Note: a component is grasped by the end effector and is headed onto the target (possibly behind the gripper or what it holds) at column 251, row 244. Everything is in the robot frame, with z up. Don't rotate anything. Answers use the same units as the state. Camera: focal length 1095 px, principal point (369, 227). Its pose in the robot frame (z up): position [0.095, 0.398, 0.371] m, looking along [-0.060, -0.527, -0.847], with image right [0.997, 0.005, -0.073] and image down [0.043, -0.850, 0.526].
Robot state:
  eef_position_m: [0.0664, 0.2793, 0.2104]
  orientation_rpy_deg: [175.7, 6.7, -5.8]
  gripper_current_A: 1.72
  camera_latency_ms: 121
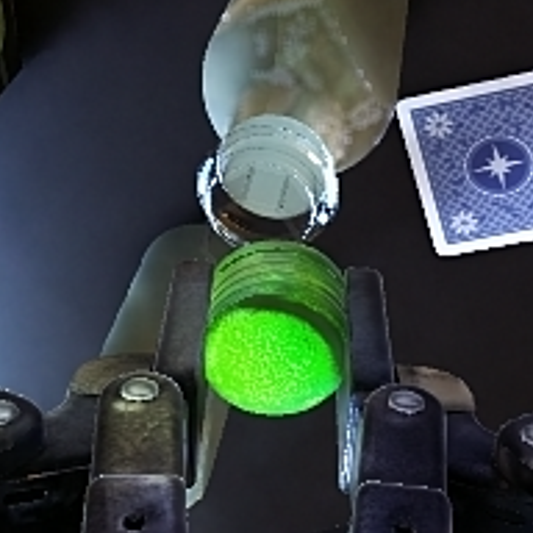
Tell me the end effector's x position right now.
0.0664
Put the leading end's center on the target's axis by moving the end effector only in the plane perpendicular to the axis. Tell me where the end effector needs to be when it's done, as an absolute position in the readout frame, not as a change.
[0.0593, 0.2815, 0.2104]
